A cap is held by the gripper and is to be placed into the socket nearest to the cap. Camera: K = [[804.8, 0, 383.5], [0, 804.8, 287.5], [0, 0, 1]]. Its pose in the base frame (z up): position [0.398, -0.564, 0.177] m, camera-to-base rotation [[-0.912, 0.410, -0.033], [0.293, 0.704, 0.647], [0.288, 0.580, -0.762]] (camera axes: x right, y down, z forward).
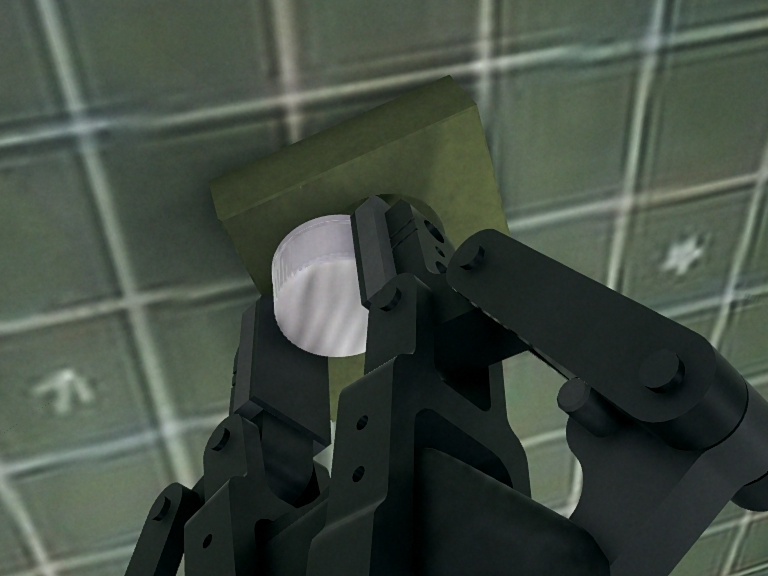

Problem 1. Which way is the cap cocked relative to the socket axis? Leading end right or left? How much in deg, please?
Right, 9 degrees
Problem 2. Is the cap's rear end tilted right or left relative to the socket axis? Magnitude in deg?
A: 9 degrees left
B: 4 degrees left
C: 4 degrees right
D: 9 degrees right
A
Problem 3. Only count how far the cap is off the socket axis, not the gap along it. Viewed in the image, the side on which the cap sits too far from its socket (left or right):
Left
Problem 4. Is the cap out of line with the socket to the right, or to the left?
left
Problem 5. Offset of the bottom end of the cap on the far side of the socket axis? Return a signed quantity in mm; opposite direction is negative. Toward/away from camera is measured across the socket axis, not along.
-4
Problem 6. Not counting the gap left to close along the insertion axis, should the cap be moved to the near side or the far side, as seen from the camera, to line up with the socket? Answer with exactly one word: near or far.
far
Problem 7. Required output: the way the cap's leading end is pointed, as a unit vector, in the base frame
[-0.15, 0.01, -0.99]
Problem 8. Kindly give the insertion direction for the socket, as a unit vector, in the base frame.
[0.00, 0.00, -1.00]
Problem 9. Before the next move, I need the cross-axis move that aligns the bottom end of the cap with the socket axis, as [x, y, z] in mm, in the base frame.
[-11.1, 4.2, 0.0]
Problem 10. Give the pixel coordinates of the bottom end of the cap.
(336, 267)
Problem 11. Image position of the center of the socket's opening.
(379, 255)
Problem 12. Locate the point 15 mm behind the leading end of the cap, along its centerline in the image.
(342, 307)
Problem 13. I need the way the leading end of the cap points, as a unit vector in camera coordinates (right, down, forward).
[-0.14, -0.63, 0.77]
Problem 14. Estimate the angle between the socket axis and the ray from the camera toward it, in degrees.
38 degrees
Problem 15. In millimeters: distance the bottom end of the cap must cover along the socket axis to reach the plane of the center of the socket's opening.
3 mm
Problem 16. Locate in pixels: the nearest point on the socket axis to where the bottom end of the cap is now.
(382, 261)
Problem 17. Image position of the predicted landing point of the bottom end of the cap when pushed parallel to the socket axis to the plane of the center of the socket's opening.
(333, 261)
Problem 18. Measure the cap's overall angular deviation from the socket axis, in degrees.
9 degrees
